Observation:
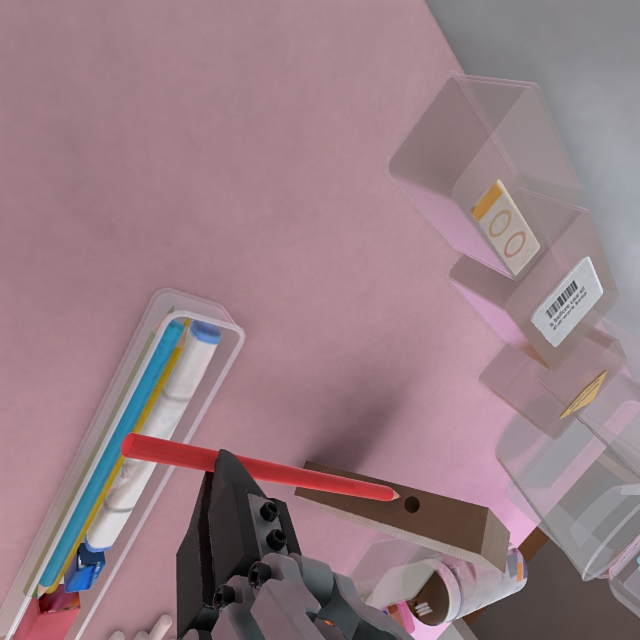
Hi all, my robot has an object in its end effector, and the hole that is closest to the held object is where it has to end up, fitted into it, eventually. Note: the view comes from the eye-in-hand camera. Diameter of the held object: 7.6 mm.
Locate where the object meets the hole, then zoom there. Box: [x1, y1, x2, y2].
[360, 450, 460, 550]
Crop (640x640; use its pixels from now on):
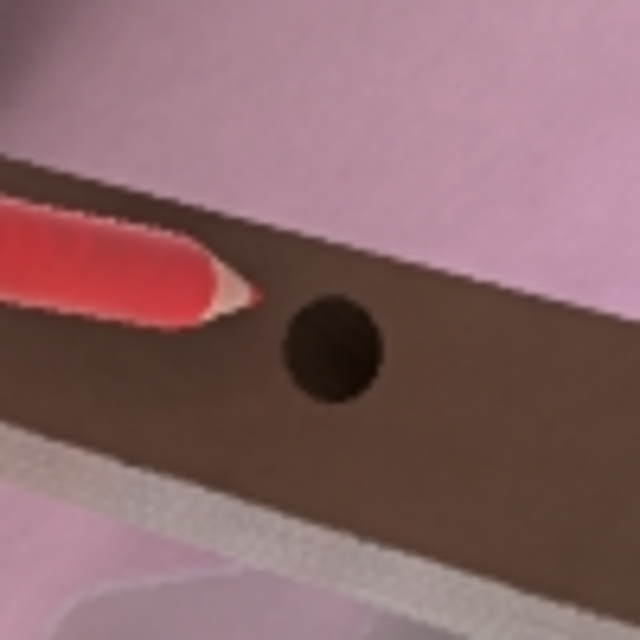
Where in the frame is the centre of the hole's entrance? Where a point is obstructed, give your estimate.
(332, 349)
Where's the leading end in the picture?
(257, 297)
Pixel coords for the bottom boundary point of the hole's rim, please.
(339, 404)
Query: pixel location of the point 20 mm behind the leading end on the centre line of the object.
(135, 273)
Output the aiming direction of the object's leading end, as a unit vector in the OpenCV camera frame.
[0.63, 0.36, 0.69]
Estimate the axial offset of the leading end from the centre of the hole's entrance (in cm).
0.66
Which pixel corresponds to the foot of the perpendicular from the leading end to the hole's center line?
(306, 329)
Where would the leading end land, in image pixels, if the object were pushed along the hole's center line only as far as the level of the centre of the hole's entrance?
(284, 317)
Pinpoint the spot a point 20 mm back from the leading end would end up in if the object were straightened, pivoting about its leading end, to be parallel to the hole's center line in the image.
(172, 232)
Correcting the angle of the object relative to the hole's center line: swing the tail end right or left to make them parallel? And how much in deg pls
11° right
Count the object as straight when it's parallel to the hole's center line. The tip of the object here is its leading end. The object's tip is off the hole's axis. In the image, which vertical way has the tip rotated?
Up
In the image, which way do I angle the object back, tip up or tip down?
Tip down
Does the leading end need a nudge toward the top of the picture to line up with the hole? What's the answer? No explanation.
No
